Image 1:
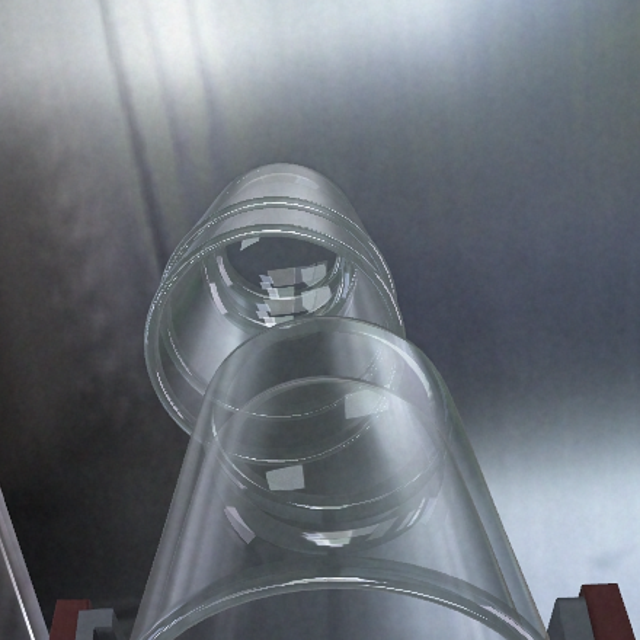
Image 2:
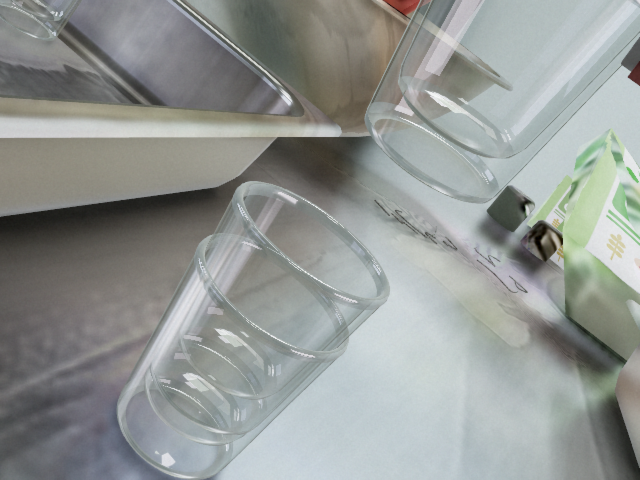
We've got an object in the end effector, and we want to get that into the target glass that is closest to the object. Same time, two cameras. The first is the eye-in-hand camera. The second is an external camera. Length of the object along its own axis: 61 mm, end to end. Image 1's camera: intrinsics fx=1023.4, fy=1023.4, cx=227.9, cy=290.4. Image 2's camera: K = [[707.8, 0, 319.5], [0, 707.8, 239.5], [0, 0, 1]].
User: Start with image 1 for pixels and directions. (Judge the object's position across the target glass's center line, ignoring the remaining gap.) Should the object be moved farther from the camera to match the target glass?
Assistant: Yes
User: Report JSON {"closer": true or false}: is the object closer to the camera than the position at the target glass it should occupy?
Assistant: {"closer": true}
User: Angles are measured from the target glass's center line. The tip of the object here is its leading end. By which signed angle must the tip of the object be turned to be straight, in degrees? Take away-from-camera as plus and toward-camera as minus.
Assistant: +10°
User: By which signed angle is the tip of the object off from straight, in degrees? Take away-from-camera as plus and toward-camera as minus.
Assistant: -10°
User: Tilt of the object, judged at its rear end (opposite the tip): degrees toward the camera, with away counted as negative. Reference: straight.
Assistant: -10°
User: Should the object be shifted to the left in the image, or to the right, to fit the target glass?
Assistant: It should be shifted to the left.
